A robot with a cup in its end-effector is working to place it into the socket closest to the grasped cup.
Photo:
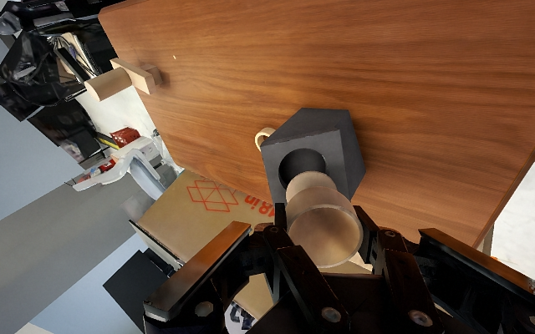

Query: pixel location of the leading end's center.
(311, 193)

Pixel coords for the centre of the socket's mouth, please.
(303, 173)

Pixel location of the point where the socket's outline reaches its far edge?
(311, 195)

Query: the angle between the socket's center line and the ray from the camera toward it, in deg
16

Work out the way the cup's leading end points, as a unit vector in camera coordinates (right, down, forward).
[0.05, -0.36, 0.93]

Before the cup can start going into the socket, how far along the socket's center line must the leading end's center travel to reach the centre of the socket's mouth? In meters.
Can't tell exactly at this size: roughly 0.0060 to 0.0270 m. A closer look would help.

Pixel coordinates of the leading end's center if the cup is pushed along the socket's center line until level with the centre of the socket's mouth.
(308, 187)

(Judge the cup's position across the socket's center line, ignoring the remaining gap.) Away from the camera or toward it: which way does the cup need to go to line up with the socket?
toward

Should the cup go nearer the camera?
Yes

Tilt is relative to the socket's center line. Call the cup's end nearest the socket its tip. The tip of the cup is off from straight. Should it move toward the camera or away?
away
